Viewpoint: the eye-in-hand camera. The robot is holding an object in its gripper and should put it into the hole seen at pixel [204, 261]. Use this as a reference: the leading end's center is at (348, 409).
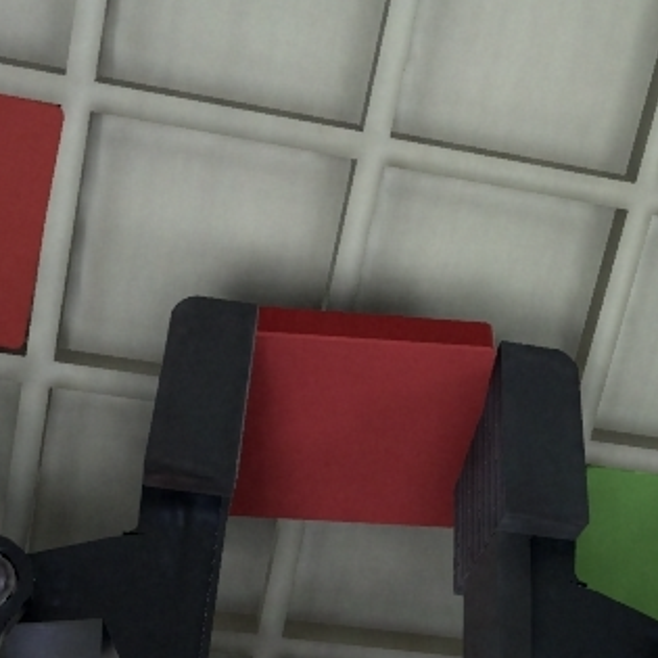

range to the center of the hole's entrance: 12.4 cm
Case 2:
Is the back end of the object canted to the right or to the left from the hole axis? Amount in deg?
left, 6.2 degrees
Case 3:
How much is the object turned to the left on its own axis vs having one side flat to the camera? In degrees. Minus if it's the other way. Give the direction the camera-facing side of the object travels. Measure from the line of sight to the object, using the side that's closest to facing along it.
-4.5
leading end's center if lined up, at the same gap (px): (202, 284)
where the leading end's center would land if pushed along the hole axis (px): (342, 381)
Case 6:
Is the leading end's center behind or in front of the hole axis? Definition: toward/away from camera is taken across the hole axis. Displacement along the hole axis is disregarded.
behind
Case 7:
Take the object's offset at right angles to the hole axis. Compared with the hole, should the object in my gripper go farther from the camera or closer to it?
It should go closer to the camera.
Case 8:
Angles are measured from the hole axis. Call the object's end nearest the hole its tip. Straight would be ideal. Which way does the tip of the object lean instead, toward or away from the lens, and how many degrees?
Toward the lens, 19.9°
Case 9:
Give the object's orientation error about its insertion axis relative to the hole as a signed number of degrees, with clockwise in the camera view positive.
-7.3°
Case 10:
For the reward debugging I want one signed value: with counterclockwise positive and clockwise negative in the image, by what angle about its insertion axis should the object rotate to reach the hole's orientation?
-7.3°
